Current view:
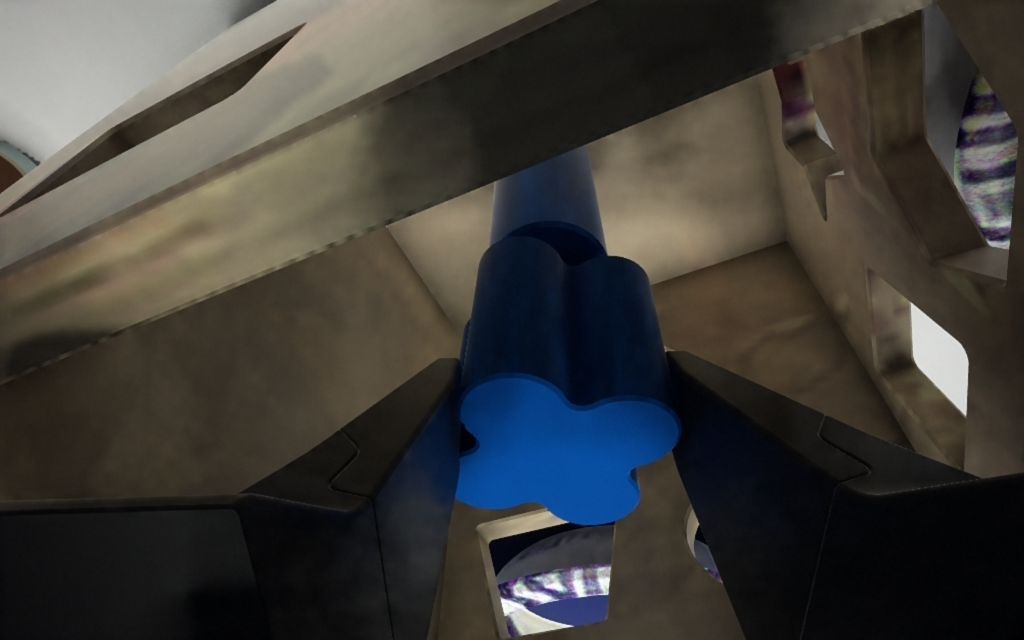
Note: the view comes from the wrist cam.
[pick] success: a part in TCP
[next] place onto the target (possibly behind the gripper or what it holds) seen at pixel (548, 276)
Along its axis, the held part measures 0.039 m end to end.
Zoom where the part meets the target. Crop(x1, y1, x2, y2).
crop(350, 220, 710, 580)
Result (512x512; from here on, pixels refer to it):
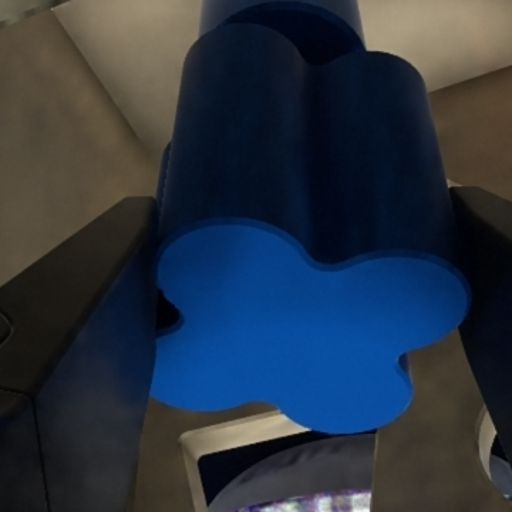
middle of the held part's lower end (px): x=288, y=133
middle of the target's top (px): x=282, y=79
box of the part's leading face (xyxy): [153, 8, 445, 234]
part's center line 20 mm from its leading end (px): x=289, y=225
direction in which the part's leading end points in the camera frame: [0.04, -0.64, 0.77]
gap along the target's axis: 13 mm
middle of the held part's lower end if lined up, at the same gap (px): x=284, y=130
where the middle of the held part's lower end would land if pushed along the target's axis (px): x=285, y=82
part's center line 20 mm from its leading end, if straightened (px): x=293, y=226

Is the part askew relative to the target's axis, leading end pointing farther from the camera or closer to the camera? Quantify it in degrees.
0.6° farther

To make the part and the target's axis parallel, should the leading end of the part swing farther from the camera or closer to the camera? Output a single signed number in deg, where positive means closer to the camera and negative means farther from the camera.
0.6

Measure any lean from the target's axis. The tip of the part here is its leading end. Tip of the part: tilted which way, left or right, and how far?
1.7° to the right

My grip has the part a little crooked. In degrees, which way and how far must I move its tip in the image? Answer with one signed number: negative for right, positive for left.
1.7°

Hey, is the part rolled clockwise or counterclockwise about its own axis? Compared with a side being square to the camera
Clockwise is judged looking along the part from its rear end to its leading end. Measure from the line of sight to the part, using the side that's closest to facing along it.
clockwise

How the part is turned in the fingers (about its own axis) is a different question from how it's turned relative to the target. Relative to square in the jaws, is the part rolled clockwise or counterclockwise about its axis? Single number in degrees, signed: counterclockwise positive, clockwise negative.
-14.0
